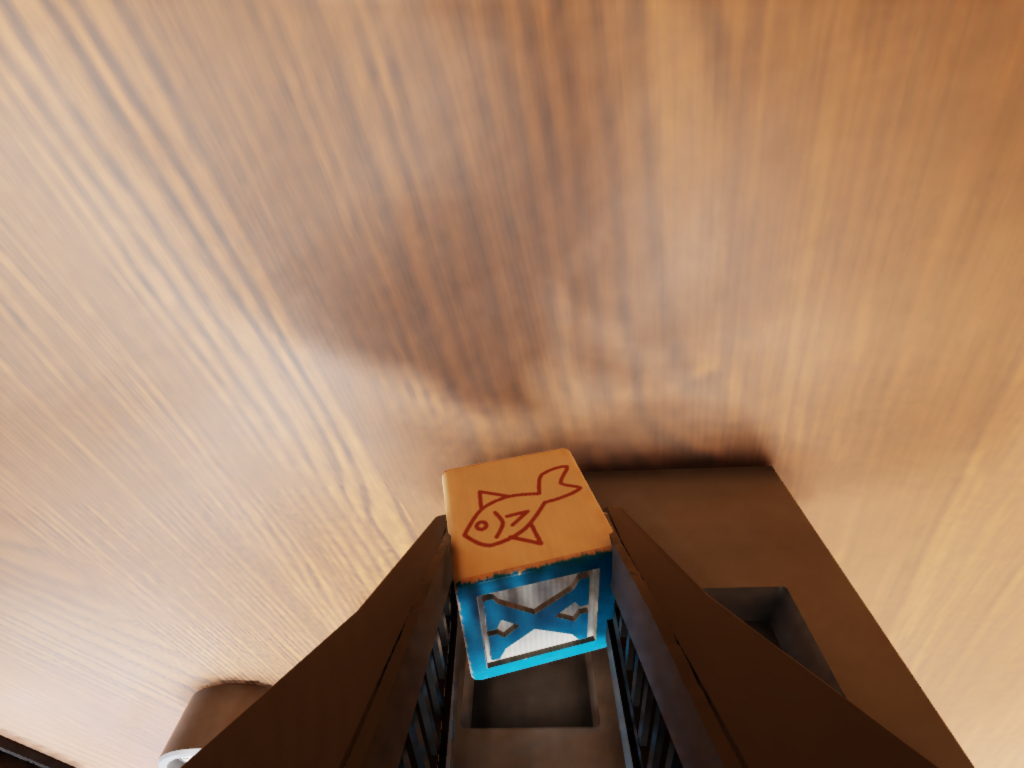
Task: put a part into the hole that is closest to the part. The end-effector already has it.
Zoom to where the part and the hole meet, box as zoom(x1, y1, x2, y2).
zoom(290, 378, 680, 768)
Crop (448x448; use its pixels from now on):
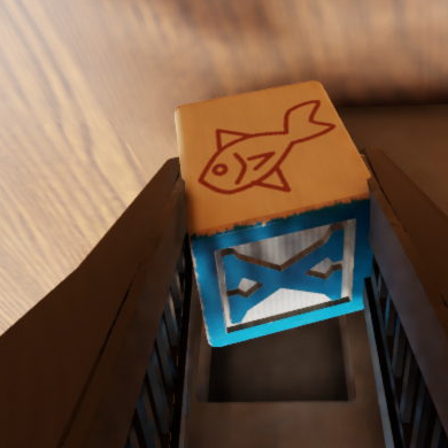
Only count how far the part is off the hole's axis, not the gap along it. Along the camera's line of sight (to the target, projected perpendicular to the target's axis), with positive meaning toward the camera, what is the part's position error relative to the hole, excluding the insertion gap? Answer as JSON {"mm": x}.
{"mm": -2.2}
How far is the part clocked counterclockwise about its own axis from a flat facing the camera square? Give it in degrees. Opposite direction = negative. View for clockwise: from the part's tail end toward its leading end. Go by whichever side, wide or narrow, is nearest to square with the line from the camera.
11
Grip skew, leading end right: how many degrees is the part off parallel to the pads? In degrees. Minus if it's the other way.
0
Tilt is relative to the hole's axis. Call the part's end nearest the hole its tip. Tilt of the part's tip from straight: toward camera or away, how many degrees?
Toward, 5°
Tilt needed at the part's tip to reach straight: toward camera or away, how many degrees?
Away, 5°
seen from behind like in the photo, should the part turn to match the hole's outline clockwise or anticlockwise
clockwise
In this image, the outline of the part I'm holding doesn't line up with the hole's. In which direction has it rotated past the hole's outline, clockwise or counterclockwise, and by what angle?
Counterclockwise, 13°.
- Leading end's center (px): (273, 253)
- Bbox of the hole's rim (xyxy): [195, 244, 357, 402]
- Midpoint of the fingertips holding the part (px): (274, 179)
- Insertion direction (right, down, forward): [0.06, 0.83, 0.56]
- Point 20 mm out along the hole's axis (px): (270, 265)
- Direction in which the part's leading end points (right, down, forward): [0.06, 0.87, 0.49]
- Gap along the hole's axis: 20.3 mm
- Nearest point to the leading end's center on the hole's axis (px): (270, 264)
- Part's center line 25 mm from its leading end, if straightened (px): (268, 173)
